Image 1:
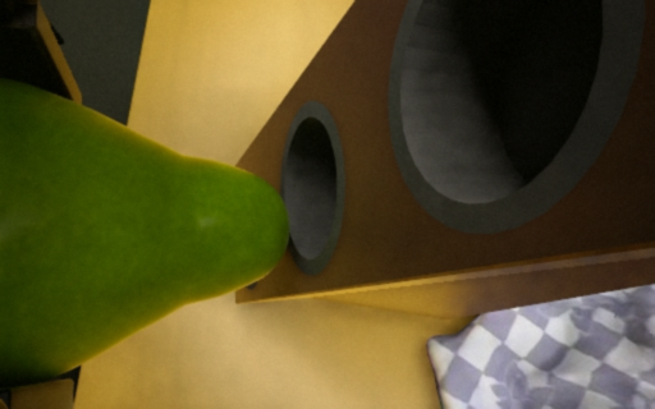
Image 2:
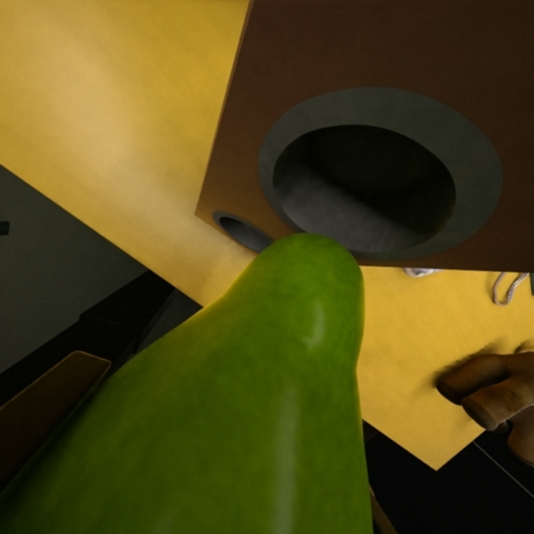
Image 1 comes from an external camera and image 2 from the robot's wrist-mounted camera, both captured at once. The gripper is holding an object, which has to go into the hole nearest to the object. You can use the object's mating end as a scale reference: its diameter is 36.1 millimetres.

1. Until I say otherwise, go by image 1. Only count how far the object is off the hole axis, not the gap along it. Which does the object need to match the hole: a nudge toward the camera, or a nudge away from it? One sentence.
It needs a nudge toward the camera.

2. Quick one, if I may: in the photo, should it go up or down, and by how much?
Up, 10.2 mm
